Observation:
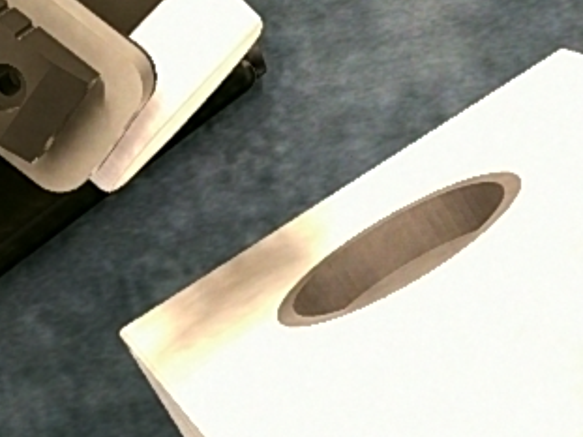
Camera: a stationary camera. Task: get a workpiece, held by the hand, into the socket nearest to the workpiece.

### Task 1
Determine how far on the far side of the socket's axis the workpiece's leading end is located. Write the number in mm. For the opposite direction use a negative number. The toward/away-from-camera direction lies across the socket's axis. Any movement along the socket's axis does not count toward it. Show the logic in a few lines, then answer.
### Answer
Leading end at [188, 110], socket at [397, 248]
Gap along the axis ≈ 30.2 mm
Pushed straight in, it lands at [299, 292]
Its miss has a component of 12.6 px away from the camera
Scale that way ≈ 1.83 px/mm
Offset = 12.6 / 1.83 = 6.9 mm
Answer: 6.9
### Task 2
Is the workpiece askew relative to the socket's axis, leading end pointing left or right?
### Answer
Right
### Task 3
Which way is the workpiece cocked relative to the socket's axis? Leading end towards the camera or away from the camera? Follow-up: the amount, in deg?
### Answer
Towards, 13°
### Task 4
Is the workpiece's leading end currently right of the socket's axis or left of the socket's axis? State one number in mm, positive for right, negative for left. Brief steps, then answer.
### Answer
Leading end at [188, 110], socket at [397, 248]
Gap along the axis ≈ 30.2 mm
Pushed straight in, it lands at [299, 292]
Its miss has a component of 106.8 px left
Scale that way ≈ 7.3 px/mm
Offset = 106.8 / 7.3 = 14.6 mm
Answer: -14.6
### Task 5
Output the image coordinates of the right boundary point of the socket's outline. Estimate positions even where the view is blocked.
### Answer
[502, 185]
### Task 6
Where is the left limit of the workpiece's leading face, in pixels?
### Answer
[109, 196]
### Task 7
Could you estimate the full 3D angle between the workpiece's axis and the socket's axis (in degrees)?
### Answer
21°
